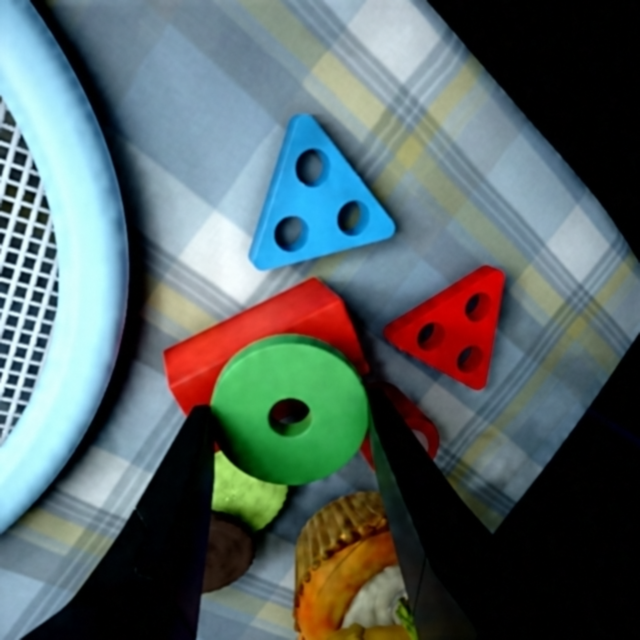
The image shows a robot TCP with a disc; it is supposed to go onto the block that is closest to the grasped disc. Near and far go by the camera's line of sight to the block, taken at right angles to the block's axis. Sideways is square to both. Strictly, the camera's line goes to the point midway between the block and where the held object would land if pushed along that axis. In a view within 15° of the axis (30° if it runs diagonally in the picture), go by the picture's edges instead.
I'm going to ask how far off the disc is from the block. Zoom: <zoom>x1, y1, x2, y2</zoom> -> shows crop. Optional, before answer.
<zoom>150, 190, 510, 550</zoom>
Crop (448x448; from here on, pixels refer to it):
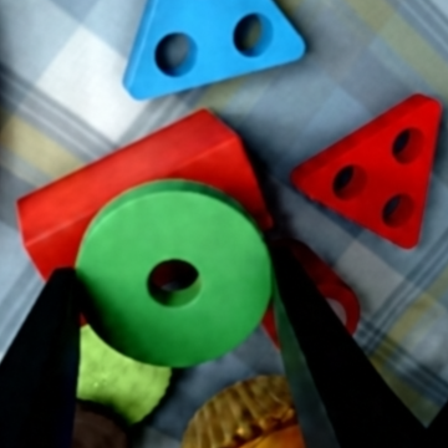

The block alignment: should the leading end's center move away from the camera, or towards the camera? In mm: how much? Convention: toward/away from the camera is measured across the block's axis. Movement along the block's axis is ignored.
towards, 0.4 mm

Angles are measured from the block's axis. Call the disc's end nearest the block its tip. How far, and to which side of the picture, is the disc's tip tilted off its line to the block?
13° to the right

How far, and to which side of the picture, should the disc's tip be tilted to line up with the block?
13° to the left

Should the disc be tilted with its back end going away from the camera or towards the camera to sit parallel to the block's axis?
away
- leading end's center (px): (174, 267)
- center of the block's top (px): (156, 235)
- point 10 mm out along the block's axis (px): (166, 253)
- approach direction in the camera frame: [-0.31, -0.33, 0.89]
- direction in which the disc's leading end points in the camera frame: [-0.05, -0.32, 0.95]
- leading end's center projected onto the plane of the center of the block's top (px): (156, 236)
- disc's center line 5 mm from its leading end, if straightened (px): (180, 277)
